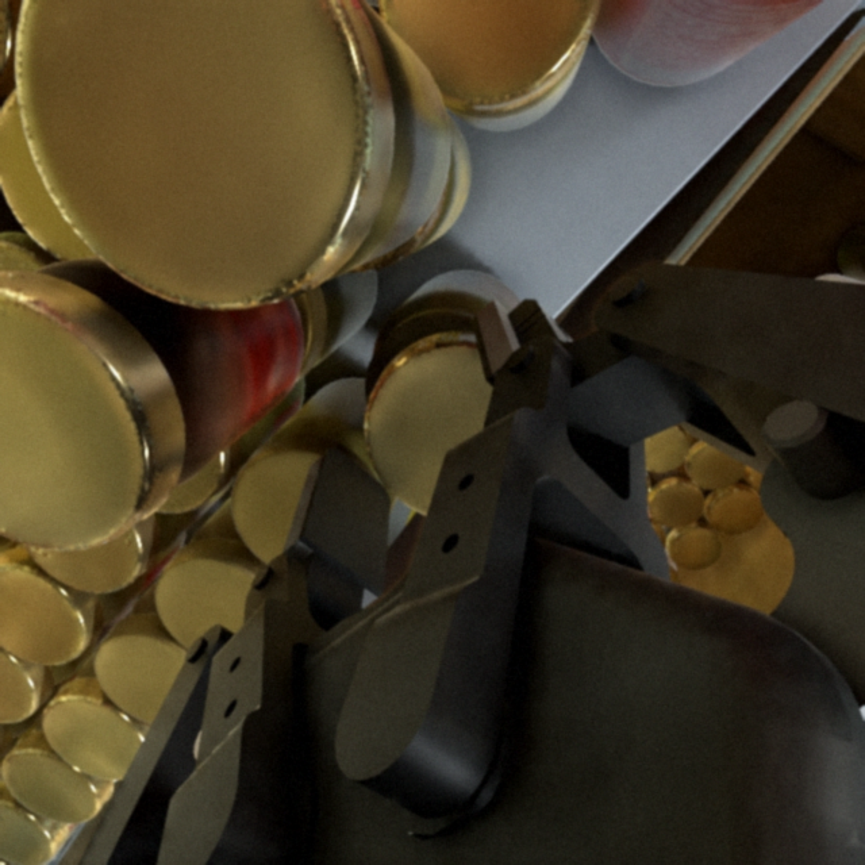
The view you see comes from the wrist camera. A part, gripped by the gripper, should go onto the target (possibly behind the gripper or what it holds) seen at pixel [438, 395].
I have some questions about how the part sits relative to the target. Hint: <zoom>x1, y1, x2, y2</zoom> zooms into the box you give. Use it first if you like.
<zoom>280, 240, 620, 580</zoom>
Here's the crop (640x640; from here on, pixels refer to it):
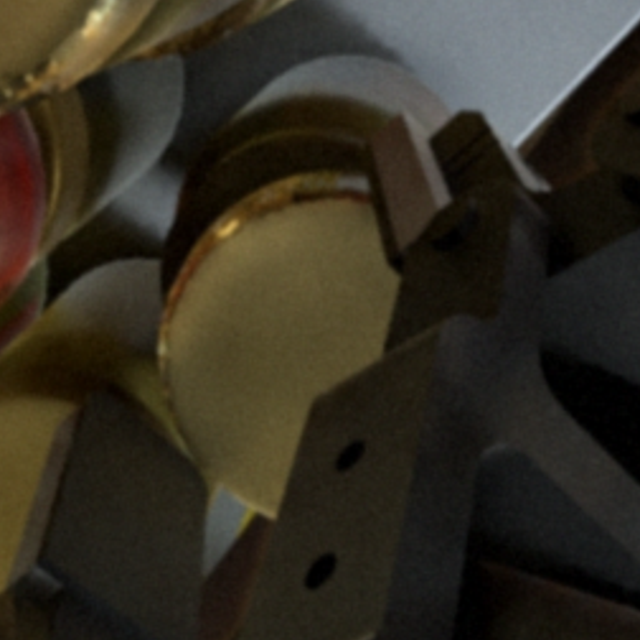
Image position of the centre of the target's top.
(297, 291)
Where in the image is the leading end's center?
(342, 348)
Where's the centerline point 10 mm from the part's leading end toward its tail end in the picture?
(334, 372)
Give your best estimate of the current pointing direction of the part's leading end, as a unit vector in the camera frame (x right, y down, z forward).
[0.15, -0.34, 0.93]
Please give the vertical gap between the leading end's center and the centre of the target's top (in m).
0.010
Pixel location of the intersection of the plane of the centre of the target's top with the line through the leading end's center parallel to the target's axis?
(349, 323)
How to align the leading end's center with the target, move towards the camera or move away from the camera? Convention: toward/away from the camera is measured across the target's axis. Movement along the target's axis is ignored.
Towards
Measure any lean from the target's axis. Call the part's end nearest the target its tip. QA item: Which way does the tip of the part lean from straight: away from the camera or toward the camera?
The tip leans 3° away from the camera.
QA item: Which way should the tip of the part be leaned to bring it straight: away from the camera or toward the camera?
The tip should be leaned 3° toward the camera.
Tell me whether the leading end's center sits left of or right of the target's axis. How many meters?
0.009 m right
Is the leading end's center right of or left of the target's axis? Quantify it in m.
0.009 m right
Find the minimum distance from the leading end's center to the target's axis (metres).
0.009
